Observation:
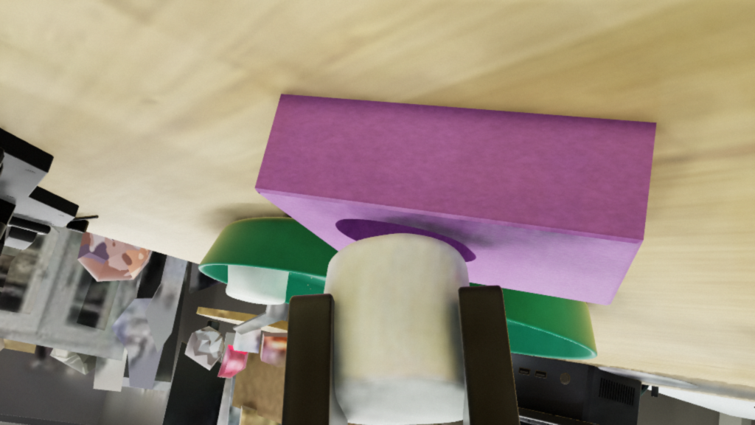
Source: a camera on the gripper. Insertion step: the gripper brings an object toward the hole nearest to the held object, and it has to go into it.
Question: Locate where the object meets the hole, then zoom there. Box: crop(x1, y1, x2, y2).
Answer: crop(260, 105, 580, 425)
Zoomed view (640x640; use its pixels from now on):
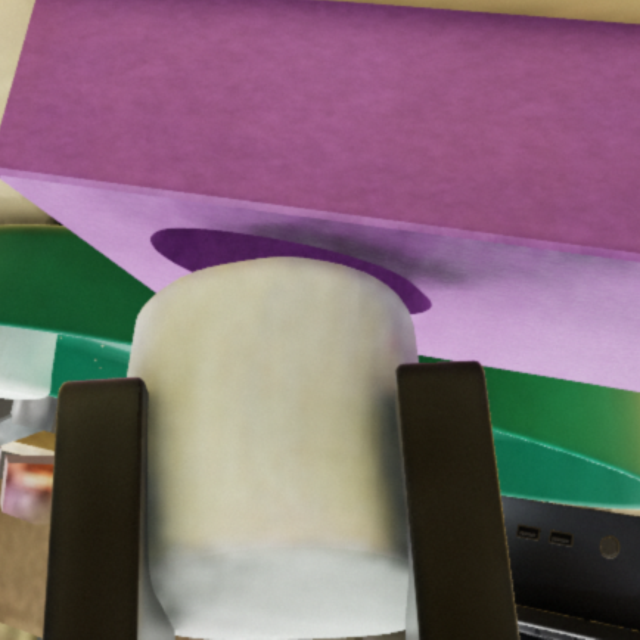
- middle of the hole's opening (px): (288, 275)
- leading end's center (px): (277, 318)
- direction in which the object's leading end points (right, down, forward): [0.00, -0.84, 0.55]
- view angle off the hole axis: 78°
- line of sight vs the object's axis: 62°
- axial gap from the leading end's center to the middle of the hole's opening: 6 mm
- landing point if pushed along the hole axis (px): (290, 256)
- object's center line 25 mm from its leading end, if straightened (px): (223, 572)
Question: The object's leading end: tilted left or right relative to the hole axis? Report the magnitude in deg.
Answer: left, 12°
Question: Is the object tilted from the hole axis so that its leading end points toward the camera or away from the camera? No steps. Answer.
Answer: away
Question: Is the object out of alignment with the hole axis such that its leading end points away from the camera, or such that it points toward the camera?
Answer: away
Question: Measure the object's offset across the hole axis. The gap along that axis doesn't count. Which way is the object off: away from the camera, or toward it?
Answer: toward
